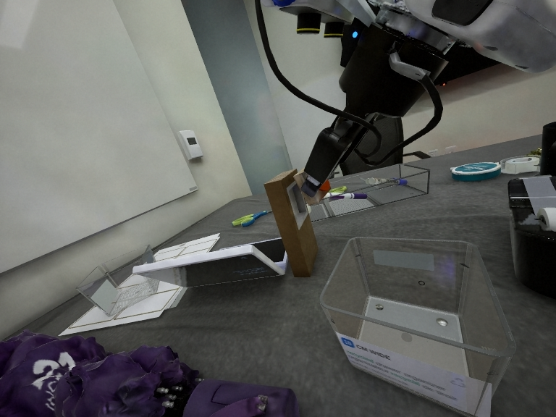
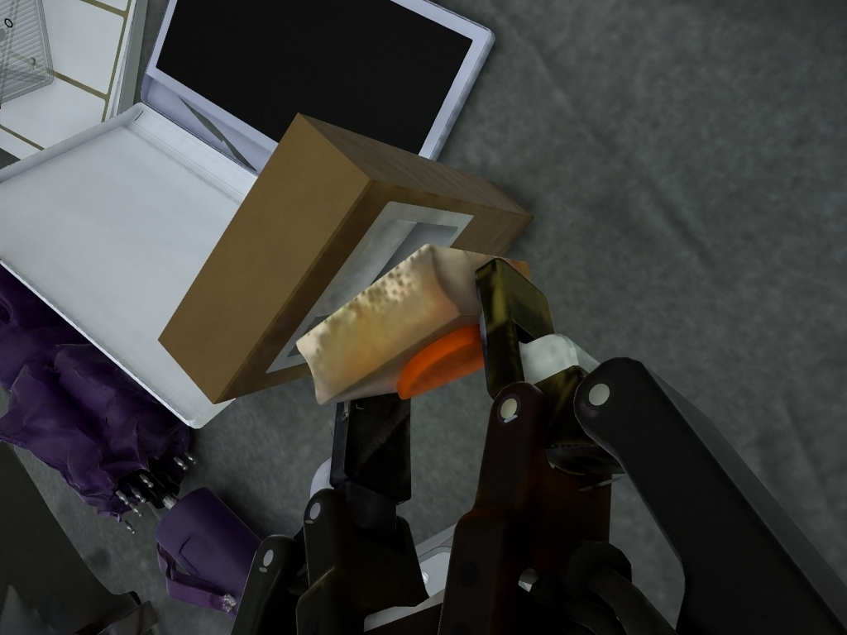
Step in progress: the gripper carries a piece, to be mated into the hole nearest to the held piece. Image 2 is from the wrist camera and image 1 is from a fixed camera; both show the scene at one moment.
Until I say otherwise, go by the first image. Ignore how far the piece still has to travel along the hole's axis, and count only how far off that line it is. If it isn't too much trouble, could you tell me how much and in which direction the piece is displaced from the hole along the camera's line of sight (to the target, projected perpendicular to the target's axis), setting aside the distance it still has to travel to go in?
7 mm away from the camera
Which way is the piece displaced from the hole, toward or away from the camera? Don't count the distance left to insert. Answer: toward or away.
away
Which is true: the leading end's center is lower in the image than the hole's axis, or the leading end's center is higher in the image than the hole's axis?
Higher
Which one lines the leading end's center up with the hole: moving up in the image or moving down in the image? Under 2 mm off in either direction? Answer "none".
Down
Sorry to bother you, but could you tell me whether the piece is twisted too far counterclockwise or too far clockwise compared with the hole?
Counterclockwise
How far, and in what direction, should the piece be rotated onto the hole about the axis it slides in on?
5 degrees clockwise
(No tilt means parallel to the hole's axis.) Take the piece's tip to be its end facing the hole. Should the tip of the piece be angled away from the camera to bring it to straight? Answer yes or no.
no
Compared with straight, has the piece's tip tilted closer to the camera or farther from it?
Farther from the camera.
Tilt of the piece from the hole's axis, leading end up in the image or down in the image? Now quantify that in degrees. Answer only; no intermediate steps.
5° down
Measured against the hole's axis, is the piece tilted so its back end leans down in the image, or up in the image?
Up
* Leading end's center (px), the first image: (308, 184)
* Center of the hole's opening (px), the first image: (298, 202)
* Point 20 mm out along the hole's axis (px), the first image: (311, 200)
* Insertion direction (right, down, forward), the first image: [-0.89, 0.15, 0.43]
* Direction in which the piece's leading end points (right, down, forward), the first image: [-0.66, 0.19, 0.72]
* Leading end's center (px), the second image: (415, 299)
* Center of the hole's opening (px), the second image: (379, 287)
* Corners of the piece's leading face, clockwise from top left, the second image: (293, 341), (426, 241), (526, 260), (408, 337)
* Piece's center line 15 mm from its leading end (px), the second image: (437, 347)
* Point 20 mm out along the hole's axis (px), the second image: (423, 329)
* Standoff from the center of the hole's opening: 18 mm
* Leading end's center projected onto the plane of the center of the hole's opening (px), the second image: (370, 255)
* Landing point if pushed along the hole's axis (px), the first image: (297, 187)
